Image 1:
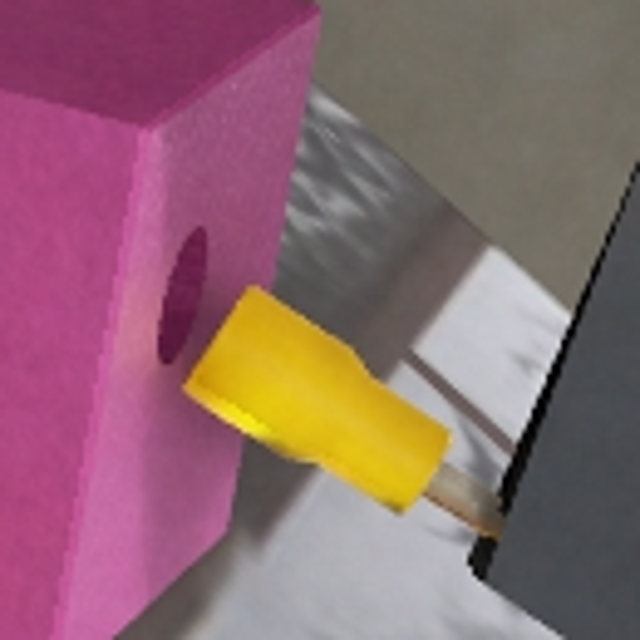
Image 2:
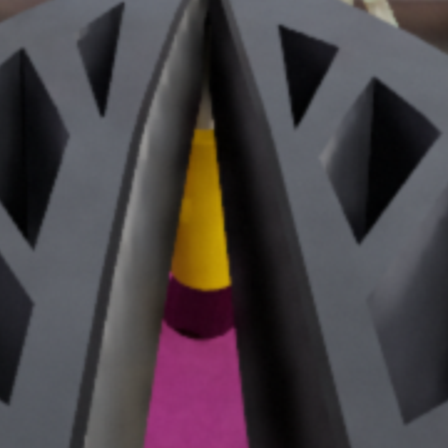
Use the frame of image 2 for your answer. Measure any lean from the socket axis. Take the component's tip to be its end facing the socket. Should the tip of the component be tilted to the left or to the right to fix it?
The tip should be tilted to the left.
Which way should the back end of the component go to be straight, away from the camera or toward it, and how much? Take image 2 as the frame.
Toward the camera, 19 degrees.
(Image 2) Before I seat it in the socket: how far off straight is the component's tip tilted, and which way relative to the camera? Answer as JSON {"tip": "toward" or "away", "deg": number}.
{"tip": "toward", "deg": 19}
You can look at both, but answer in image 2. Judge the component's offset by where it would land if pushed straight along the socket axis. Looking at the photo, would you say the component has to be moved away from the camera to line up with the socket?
No
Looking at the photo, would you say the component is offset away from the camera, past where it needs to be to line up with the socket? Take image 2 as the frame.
Yes
